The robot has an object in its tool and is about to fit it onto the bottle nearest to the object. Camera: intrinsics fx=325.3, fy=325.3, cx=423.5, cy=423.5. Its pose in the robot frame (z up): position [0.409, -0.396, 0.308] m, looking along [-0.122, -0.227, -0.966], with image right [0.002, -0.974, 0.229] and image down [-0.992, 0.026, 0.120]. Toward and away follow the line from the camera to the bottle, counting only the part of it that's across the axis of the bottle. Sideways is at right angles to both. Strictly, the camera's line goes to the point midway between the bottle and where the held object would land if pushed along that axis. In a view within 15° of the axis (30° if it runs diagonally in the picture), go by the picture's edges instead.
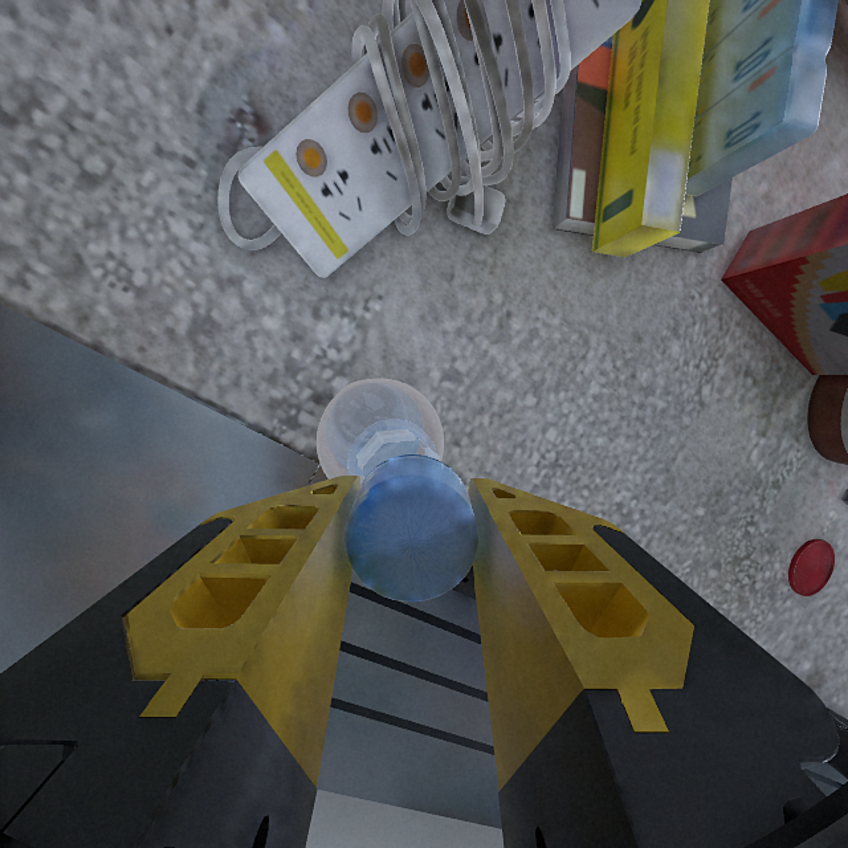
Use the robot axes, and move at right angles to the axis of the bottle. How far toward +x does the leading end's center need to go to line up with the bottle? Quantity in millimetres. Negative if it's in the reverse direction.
+6.8
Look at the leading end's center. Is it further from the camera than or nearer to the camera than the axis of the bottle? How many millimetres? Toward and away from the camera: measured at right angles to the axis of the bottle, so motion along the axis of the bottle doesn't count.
Further, 6.9 mm
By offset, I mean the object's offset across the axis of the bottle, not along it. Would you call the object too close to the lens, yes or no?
No
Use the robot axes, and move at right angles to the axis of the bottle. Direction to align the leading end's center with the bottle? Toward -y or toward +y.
+y
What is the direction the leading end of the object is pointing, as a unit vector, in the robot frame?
[0.03, -0.21, -0.98]
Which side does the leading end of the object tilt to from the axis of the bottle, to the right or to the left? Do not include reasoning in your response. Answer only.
Right
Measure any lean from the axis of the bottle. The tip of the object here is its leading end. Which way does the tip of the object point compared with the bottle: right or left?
Right
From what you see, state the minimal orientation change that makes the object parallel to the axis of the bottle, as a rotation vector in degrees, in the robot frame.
[12, 2, 0]
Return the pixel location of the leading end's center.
(412, 508)
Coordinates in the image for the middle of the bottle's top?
(401, 478)
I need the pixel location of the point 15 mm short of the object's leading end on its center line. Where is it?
(411, 534)
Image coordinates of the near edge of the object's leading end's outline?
(386, 459)
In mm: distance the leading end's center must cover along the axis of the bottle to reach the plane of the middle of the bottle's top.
7.6 mm
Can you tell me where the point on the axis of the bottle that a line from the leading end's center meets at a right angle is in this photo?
(406, 485)
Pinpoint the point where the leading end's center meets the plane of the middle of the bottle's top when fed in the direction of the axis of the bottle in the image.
(407, 499)
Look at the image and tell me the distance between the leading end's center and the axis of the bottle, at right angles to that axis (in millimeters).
7.1 mm
